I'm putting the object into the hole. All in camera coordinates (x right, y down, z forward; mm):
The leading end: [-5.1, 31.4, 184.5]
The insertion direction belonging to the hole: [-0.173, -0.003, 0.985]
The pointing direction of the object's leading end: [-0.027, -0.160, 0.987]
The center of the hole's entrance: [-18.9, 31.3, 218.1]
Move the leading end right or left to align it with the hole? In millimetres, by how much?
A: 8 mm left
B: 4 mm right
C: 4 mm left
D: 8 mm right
A
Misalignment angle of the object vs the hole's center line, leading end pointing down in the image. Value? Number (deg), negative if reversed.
-9
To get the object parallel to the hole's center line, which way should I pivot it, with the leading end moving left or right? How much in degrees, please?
left, 8 degrees
